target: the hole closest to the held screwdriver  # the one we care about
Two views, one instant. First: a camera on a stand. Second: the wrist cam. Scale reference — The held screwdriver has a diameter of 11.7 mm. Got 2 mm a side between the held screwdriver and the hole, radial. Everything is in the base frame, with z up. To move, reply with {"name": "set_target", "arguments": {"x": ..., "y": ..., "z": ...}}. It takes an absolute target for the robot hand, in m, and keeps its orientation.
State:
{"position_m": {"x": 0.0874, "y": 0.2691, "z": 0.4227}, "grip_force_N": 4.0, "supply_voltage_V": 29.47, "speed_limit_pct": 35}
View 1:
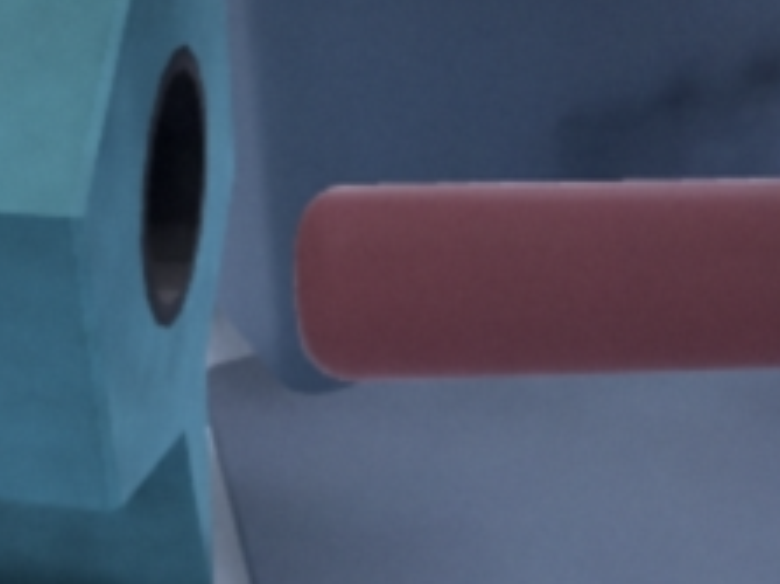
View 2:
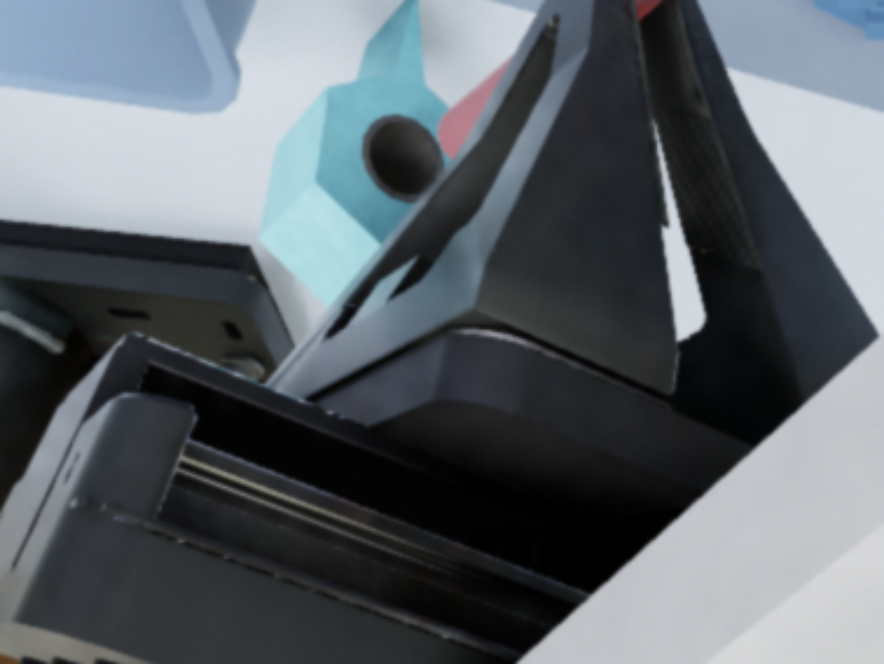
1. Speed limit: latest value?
35%

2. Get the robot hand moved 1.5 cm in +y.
{"name": "set_target", "arguments": {"x": 0.0874, "y": 0.2841, "z": 0.4227}}
